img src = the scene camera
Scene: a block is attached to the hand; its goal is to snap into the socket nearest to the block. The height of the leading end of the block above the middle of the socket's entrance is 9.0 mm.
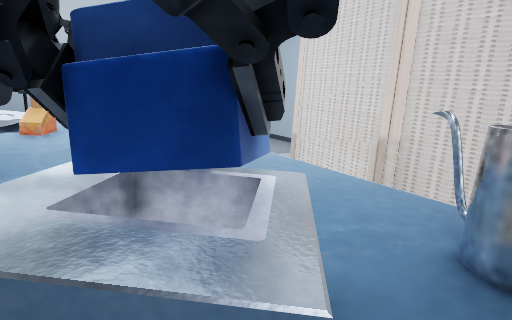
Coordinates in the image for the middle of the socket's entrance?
(175, 190)

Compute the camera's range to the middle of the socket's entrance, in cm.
14.1 cm

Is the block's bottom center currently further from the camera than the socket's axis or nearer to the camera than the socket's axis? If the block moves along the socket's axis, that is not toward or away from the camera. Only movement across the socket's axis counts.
further

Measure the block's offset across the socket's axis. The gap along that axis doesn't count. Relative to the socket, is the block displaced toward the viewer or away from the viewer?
Away from the viewer

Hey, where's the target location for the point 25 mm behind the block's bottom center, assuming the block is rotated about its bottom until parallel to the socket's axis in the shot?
(188, 103)

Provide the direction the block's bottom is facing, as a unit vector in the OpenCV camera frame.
[0.07, 0.99, 0.09]

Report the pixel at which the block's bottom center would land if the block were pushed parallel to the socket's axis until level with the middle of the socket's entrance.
(186, 182)

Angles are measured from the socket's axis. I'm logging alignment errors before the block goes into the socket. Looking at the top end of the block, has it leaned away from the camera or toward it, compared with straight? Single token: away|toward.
away

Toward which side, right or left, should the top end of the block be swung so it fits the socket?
right

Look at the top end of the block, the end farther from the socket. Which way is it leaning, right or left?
Left

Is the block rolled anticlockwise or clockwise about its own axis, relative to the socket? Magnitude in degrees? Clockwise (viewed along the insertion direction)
6° clockwise

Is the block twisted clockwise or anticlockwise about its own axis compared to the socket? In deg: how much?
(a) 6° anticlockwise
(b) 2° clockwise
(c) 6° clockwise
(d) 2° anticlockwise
c

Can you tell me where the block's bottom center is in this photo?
(187, 161)
